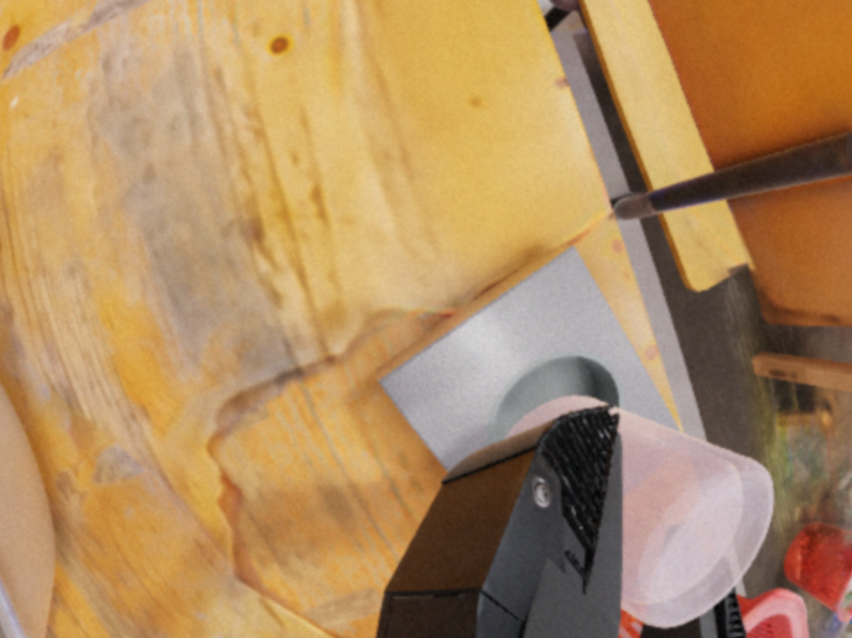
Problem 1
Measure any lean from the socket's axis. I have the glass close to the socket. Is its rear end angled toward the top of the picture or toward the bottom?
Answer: Top
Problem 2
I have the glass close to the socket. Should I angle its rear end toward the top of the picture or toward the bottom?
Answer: Bottom
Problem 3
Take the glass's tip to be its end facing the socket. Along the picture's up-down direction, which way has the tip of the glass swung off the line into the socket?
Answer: Downward
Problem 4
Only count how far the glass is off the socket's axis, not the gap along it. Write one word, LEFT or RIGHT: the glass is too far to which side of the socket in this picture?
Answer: LEFT
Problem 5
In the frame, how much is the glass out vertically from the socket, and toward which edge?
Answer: 10.2 mm, toward the bottom edge
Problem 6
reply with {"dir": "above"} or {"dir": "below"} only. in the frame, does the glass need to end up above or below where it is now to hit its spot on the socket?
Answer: {"dir": "above"}
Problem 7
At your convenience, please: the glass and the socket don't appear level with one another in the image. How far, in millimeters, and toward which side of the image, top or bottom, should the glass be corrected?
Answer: Toward the top, 10.2 mm
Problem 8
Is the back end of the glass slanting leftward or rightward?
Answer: It slants rightward.
